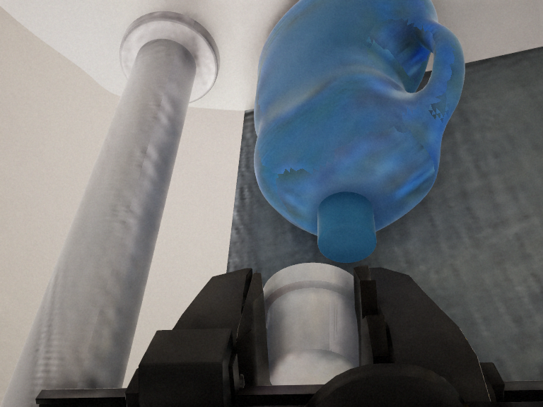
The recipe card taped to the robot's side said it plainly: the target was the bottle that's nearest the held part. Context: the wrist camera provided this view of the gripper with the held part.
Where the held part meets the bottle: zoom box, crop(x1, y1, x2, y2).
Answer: crop(180, 157, 430, 407)
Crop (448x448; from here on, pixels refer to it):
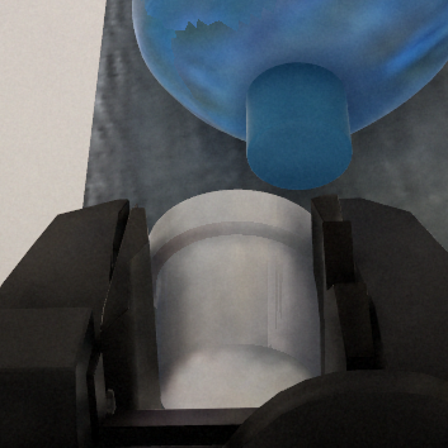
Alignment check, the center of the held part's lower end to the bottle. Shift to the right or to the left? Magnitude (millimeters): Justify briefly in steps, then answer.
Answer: Leading end at (237, 252), bottle at (299, 156)
Gap along the axis ≈ 15.5 mm
Pushed straight on, it lands at (237, 169)
Its miss has a component of 62.5 px to the left
Scale that way ≈ 6.78 px/mm
Offset = 62.5 / 6.78 = 9.2 mm
Final answer: right, 9.2 mm
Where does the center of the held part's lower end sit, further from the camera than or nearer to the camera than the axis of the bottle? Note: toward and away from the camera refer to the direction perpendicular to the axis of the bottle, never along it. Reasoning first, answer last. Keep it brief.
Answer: Leading end at (237, 252), bottle at (299, 156)
Gap along the axis ≈ 15.5 mm
Pushed straight on, it lands at (237, 169)
Its miss has a component of 10.8 px further from the camera
Scale that way ≈ 4.55 px/mm
Offset = 10.8 / 4.55 = 2.4 mm
Final answer: further
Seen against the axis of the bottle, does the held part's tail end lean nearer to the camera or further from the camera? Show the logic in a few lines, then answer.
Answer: If it were straight, the held part would be seen about 52° from end-on
It's seen about 48° from end-on
Its tail end leans 52 - 48 = 4° nearer to the camera, so its leading end points further from the camera
Final answer: nearer
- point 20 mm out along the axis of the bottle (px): (306, 266)
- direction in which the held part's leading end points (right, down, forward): [0.05, -0.63, 0.77]
